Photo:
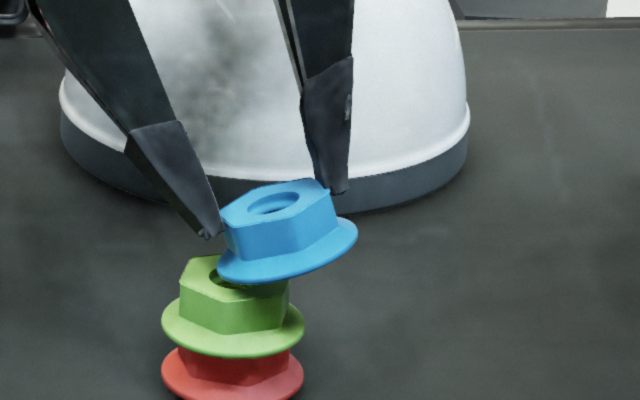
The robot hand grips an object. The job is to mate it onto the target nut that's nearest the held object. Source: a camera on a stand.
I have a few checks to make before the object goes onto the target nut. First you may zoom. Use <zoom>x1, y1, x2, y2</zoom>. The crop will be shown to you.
<zoom>110, 60, 450, 400</zoom>
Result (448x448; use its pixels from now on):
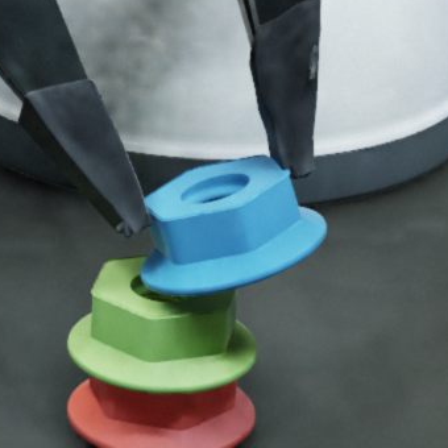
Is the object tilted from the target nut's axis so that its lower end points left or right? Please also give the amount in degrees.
19° right
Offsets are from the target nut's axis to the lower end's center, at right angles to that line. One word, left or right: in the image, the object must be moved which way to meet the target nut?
left
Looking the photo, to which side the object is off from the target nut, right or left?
Right
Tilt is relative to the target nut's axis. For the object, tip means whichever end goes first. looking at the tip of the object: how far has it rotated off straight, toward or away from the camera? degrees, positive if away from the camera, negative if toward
-4°
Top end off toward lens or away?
away
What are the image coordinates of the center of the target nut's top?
[165, 284]
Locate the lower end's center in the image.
[234, 255]
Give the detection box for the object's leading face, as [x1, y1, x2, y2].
[142, 214, 327, 297]
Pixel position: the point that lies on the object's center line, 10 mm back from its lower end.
[219, 203]
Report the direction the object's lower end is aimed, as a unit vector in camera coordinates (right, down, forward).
[0.26, 0.91, 0.32]
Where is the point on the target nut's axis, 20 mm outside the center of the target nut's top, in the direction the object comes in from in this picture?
[171, 182]
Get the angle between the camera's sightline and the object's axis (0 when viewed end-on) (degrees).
70
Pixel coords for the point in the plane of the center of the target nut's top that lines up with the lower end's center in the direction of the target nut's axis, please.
[232, 288]
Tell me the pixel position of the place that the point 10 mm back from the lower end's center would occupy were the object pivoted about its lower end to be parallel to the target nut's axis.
[238, 203]
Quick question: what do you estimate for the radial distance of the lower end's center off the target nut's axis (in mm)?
12
